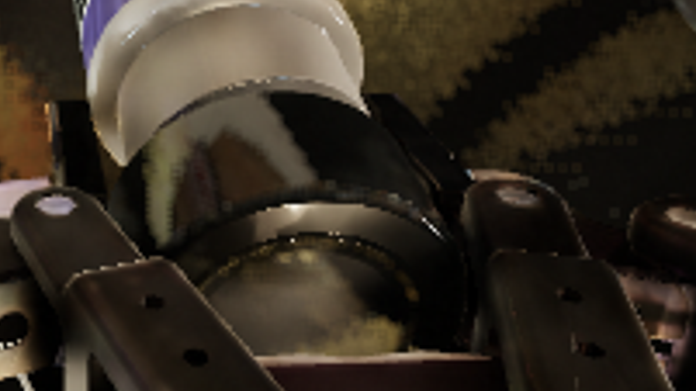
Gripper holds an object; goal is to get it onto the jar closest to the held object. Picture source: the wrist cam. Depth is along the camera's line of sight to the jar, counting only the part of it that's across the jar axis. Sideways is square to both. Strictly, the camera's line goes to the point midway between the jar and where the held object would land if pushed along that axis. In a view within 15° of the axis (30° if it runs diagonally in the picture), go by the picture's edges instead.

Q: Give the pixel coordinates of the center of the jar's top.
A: (255, 174)
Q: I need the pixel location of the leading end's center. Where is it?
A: (257, 216)
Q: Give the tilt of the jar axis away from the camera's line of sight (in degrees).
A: 47
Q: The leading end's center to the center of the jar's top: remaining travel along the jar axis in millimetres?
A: 10.1 mm
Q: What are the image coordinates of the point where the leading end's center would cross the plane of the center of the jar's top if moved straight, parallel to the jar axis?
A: (241, 169)
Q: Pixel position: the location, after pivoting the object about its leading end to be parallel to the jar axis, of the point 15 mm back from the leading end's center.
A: (285, 298)
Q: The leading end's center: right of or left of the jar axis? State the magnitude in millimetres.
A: 1.8 mm left
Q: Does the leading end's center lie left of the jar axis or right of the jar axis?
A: Left
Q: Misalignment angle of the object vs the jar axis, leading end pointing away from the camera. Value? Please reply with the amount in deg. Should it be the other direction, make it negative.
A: 6
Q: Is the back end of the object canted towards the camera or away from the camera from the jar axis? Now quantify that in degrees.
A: 6° towards
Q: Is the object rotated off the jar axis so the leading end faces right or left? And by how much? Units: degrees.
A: 0°
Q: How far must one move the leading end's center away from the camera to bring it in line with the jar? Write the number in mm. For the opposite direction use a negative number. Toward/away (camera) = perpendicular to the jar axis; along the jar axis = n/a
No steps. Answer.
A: 2.0
